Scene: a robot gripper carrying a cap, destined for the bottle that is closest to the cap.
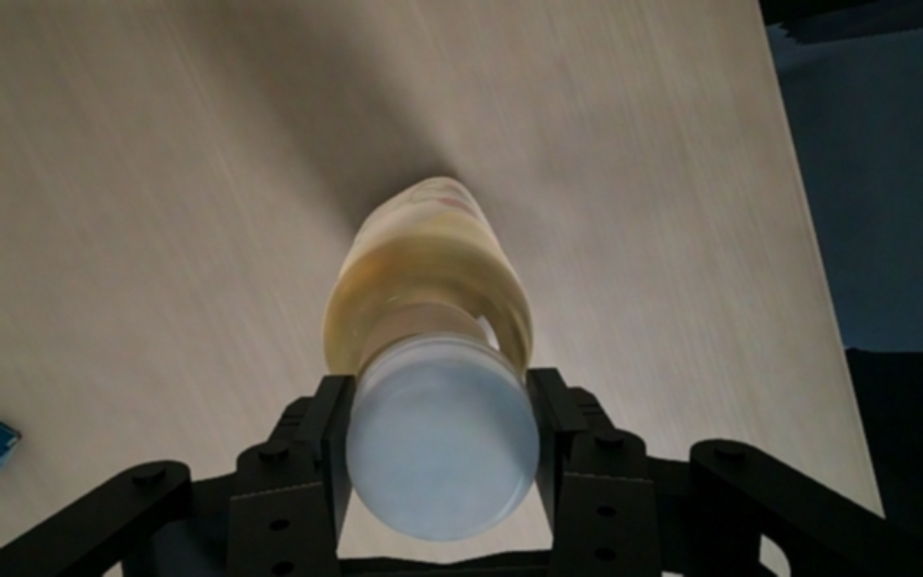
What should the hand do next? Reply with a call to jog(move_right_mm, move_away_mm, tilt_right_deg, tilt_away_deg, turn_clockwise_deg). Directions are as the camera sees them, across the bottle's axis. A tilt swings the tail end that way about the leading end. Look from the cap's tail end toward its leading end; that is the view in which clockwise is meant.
jog(-3.6, -1.7, 0, 5, 0)
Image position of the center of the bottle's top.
[426, 403]
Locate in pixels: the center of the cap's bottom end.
[441, 417]
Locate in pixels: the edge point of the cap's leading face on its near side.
[442, 331]
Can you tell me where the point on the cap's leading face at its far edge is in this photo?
[440, 500]
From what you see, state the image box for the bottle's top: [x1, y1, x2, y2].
[351, 332, 501, 470]
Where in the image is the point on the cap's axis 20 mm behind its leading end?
[443, 456]
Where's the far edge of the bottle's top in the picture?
[425, 470]
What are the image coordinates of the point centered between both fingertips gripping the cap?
[442, 420]
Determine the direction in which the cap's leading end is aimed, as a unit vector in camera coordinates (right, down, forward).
[-0.05, -0.19, 0.98]
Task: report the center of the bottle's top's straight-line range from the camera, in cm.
16.0 cm
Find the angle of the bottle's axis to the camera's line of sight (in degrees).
26 degrees
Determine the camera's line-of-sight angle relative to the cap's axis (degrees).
22 degrees
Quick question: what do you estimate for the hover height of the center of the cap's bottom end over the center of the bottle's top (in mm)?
4.1 mm
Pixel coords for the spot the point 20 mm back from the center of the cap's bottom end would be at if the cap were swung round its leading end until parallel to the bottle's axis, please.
[442, 463]
